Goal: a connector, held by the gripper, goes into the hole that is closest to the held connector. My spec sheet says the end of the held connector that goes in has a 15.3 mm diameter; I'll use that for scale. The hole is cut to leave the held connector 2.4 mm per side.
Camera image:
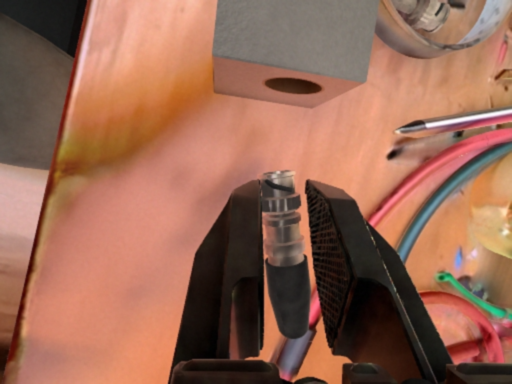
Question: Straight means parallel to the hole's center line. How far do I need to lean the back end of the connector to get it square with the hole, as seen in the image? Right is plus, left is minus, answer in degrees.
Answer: -14°
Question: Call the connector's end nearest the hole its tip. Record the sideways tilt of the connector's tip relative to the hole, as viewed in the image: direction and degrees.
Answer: Left, 14°
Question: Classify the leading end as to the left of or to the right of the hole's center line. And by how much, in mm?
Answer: 1.8 mm left
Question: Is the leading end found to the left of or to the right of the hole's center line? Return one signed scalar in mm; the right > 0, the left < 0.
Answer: -1.8
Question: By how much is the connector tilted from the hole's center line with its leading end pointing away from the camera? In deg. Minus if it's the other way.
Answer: -3
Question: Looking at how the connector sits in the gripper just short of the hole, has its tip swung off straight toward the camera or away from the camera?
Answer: Its tip has swung 3° toward the camera.
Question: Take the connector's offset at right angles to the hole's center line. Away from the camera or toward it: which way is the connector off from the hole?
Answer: toward
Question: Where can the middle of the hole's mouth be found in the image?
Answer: (292, 86)
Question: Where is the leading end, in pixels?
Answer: (276, 172)
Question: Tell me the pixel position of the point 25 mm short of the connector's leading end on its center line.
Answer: (284, 242)
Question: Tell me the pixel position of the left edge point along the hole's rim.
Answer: (264, 83)
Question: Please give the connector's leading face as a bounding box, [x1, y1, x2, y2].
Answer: [257, 169, 295, 175]
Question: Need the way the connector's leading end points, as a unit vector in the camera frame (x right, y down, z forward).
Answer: [-0.12, -0.98, -0.14]
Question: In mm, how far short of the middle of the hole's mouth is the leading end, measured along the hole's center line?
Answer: 30.3 mm
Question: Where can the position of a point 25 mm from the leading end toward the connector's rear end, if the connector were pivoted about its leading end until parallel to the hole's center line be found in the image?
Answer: (266, 243)
